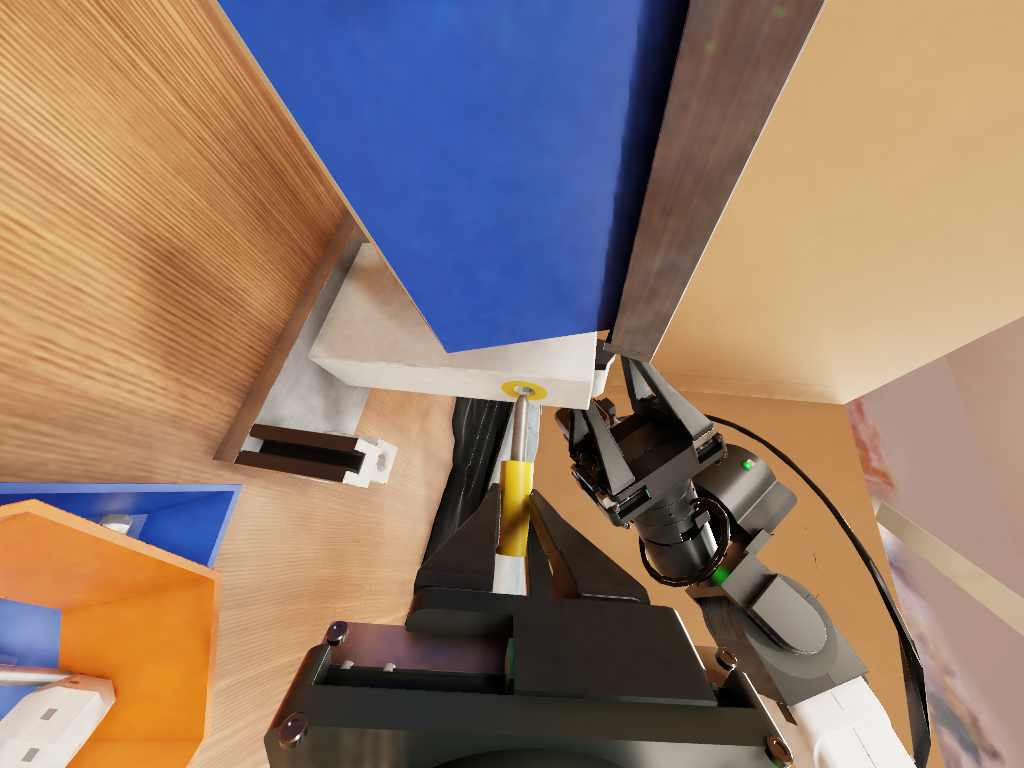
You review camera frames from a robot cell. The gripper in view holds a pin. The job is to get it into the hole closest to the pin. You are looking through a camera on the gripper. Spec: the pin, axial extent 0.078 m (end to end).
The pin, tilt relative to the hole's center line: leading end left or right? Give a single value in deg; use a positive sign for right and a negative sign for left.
-4
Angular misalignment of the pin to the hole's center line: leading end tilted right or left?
left
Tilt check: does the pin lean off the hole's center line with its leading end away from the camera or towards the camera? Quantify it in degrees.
3° towards
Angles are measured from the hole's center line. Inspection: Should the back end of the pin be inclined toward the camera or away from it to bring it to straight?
The back end should be inclined 3° toward the camera.
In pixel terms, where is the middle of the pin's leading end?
[523, 395]
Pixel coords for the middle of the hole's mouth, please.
[524, 390]
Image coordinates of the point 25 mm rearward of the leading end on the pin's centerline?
[519, 440]
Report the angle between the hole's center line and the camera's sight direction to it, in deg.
68
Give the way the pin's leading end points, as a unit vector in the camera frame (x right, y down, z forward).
[0.09, -0.94, 0.34]
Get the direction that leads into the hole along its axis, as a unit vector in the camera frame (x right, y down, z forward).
[0.17, -0.91, 0.39]
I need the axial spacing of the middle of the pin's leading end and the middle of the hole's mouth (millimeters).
3
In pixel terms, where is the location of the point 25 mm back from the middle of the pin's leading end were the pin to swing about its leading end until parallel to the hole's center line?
[515, 439]
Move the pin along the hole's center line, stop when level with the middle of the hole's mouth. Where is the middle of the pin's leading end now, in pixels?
[523, 390]
